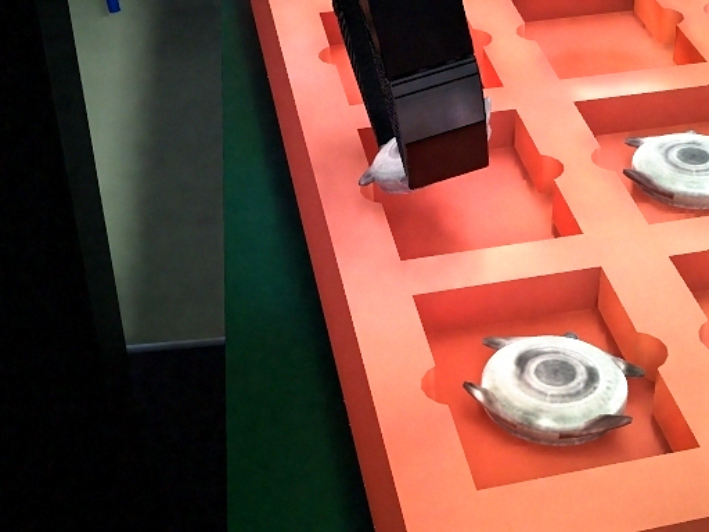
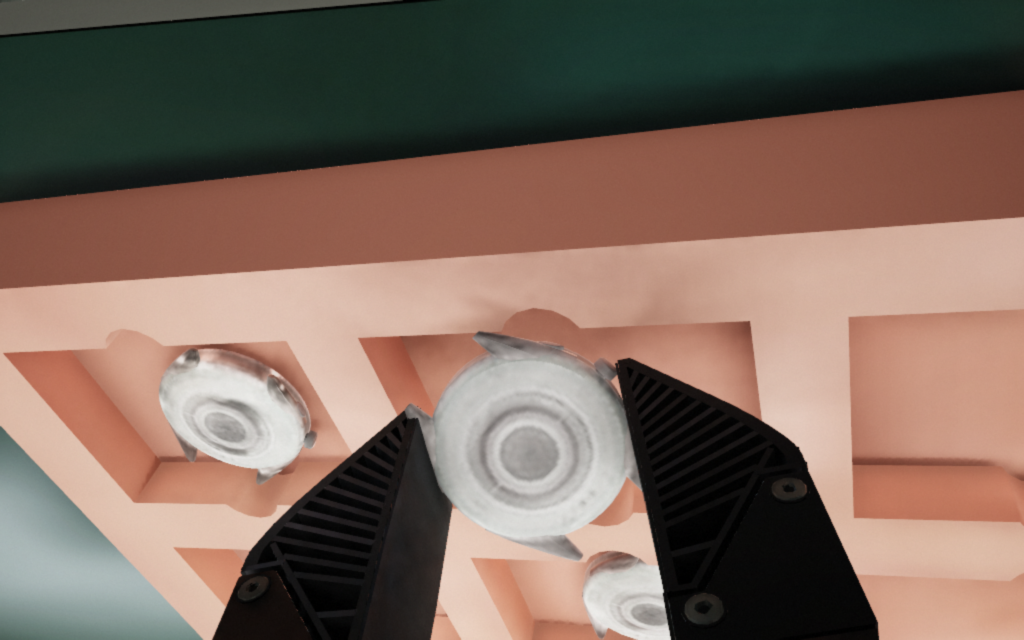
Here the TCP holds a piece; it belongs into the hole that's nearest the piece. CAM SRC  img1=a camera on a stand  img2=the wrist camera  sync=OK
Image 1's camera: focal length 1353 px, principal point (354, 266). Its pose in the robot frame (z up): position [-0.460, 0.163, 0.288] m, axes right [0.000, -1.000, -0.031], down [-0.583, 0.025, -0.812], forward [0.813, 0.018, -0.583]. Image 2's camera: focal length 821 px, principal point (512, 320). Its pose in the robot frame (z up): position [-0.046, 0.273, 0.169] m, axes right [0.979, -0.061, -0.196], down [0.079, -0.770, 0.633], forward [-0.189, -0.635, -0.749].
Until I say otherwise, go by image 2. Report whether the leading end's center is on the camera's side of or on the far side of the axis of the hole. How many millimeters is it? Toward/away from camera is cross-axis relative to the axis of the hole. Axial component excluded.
Camera's side, 8 mm
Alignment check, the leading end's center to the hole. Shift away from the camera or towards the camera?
Away
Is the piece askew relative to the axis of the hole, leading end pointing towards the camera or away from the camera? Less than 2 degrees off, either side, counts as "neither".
Away
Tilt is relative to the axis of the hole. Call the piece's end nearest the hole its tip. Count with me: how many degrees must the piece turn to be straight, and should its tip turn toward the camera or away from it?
28 degrees, toward the camera.
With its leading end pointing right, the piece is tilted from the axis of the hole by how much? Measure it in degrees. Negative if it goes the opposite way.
-4
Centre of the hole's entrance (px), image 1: (463, 179)
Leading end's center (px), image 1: (436, 161)
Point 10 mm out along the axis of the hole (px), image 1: (463, 154)
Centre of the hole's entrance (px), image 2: (572, 427)
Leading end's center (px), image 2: (531, 434)
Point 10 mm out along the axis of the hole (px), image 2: (565, 460)
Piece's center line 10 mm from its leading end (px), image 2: (529, 453)
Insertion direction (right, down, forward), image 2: [0.20, -0.63, 0.75]
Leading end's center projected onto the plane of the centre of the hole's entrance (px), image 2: (540, 395)
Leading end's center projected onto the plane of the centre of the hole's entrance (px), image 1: (436, 191)
